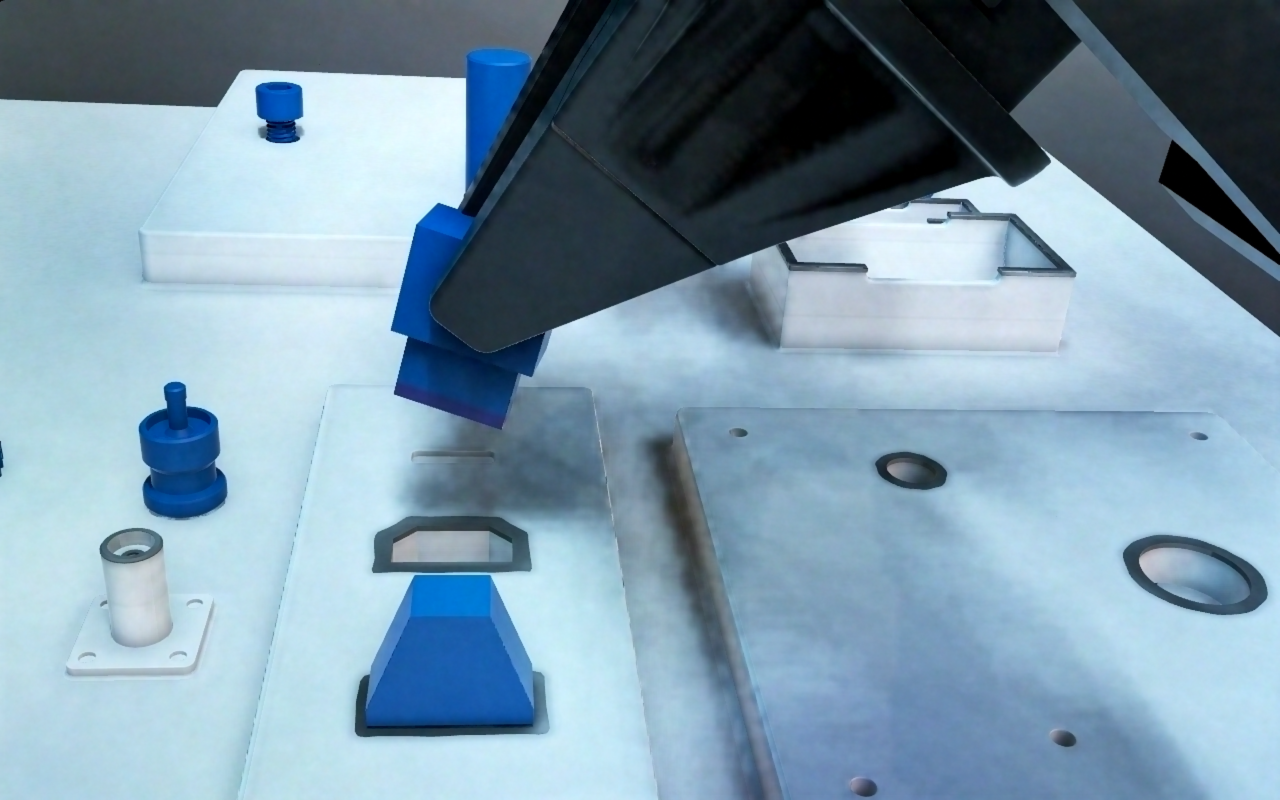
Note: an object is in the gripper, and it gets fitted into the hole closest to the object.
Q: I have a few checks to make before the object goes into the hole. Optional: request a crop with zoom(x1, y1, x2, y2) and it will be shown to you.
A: zoom(290, 310, 660, 680)
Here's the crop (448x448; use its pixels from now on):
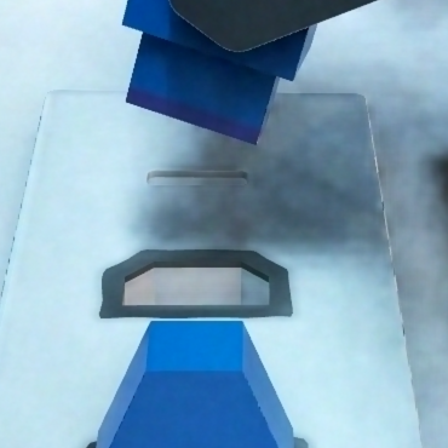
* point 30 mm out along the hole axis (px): (198, 72)

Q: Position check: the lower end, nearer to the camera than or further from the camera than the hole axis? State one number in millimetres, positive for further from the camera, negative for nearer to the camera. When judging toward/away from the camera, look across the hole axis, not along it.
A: 2

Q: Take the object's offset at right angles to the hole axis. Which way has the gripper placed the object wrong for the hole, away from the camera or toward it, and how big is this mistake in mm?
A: Away from the camera, 2 mm.

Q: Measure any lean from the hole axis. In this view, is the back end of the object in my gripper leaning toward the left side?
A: No

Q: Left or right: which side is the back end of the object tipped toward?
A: Right
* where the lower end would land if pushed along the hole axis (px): (197, 273)
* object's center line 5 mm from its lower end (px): (208, 75)
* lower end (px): (198, 110)
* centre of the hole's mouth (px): (197, 282)
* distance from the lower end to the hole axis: 2 mm
